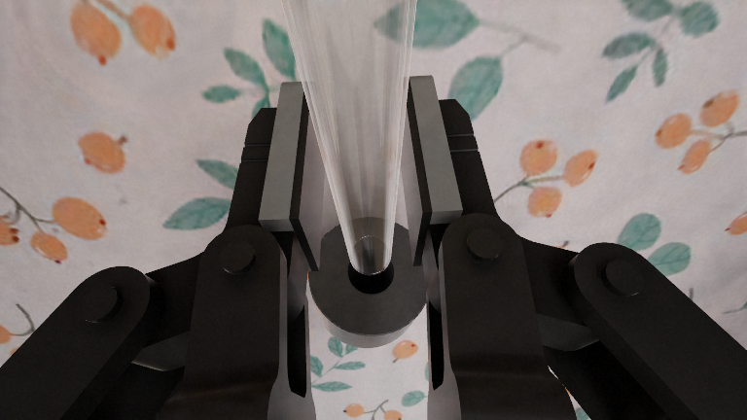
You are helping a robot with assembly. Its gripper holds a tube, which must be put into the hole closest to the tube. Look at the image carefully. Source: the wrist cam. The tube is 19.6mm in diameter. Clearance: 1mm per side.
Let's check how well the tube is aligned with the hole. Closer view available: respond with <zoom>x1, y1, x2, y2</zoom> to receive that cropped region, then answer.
<zoom>270, 160, 480, 370</zoom>
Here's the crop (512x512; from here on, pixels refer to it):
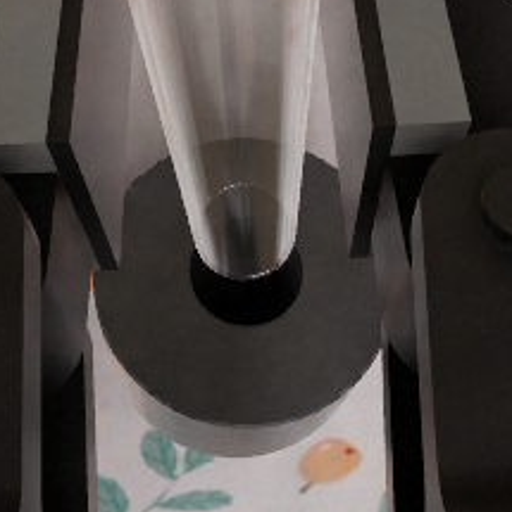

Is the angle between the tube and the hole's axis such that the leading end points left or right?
right

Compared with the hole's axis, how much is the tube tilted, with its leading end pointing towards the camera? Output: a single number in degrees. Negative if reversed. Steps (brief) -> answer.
If it were straight, the tube would be seen about 22° from end-on
It's seen about 17° from end-on
Its back end leans 22 - 17 = 5° closer to the camera, so its leading end points farther from the camera
=> -5

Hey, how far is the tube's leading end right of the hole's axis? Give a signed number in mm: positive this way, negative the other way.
-1.6

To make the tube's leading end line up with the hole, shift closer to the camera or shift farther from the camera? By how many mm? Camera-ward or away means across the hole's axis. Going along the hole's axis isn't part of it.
7.2 mm closer

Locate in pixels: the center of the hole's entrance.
[246, 269]

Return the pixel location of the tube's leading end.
[244, 230]

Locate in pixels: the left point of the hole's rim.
[190, 260]

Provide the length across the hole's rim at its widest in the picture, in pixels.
114

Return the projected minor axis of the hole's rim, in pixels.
108

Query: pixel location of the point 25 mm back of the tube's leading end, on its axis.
[240, 187]

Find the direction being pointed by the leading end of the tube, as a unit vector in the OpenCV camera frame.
[0.02, 0.41, 0.91]

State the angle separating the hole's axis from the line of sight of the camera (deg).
19

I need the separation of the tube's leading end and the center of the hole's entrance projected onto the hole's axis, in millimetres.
1.6

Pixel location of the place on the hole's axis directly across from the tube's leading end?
[246, 267]

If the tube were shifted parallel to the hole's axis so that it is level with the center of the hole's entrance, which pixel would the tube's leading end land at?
[244, 233]

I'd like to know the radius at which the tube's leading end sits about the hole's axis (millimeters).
7.3
